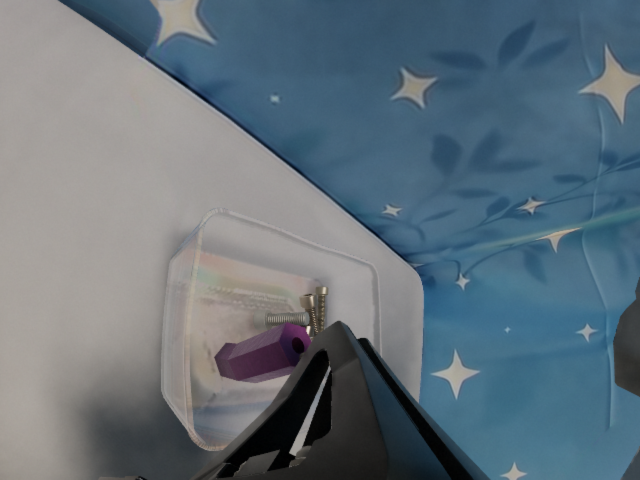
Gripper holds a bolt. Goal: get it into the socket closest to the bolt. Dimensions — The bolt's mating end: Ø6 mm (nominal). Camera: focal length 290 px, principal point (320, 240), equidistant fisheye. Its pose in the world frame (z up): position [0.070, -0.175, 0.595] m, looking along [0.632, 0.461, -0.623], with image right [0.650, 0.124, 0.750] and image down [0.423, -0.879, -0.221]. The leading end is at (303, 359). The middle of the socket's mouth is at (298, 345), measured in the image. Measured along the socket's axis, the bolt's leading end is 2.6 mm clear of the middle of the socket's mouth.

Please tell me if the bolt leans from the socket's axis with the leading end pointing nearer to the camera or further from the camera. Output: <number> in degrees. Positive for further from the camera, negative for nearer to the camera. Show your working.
Leading end at (303, 359)
10 mm back along its center line: (317, 355)
If it were straight, that would be at (320, 353)
The difference has a component of 2.6 px nearer to the camera
At about 1.44 px/mm, that's 2.6 / 1.44 = 1.8 mm
Its tail end leans asin(1.8 / 10) = 10° that way, so its leading end points further from the camera
Answer: 10

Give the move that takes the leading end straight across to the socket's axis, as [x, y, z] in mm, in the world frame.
[0.2, 7.1, -2.2]

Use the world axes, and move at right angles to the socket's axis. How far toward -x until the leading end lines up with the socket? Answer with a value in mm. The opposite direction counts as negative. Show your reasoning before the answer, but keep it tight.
Move toward the bottom of the picture ≈ -6.8 mm, along [0.39, -0.88, 0.28]
Move further from the camera ≈ 3.0 mm, along [0.92, 0.37, -0.12]
x: -6.8 × 0.39 + 3.0 × 0.92 = 0.1 mm
Answer: -0.1

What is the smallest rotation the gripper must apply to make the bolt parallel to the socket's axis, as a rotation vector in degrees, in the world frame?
[-6, 9, -3]

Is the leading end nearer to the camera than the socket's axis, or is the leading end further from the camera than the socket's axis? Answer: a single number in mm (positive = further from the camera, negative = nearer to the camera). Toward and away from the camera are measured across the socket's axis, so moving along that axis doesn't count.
-3.0

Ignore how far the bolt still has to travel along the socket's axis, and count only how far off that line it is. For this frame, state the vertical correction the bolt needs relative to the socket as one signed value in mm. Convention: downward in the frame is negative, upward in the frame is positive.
+6.8 mm

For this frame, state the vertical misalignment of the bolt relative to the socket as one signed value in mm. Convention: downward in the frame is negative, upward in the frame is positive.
-6.8 mm

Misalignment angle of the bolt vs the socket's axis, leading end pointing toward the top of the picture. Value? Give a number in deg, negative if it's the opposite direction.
2
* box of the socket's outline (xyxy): [291, 337, 304, 354]
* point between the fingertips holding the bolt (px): (343, 338)
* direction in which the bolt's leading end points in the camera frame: [-0.65, 0.46, 0.61]
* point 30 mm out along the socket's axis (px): (351, 324)
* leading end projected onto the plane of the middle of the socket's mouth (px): (299, 360)
